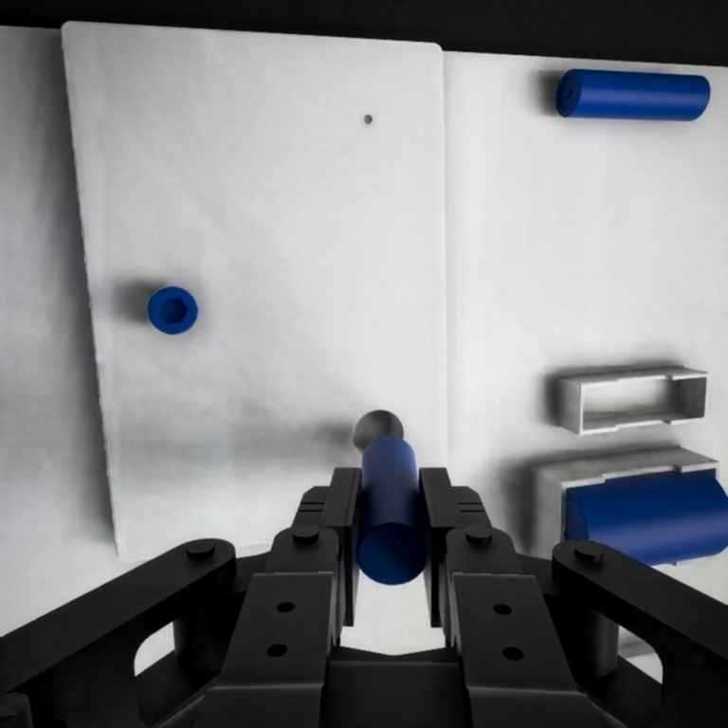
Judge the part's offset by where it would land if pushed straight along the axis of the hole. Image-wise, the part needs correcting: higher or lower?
Higher
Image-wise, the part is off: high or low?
Low
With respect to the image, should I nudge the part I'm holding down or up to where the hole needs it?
up
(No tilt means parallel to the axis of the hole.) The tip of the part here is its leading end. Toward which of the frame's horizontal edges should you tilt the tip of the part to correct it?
Toward the bottom edge
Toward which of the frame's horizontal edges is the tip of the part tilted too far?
Toward the top edge
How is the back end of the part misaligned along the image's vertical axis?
Tilted down
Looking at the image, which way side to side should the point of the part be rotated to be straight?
Left
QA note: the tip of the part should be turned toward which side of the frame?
Left
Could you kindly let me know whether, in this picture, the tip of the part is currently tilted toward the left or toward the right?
The tip is tilted toward the right.
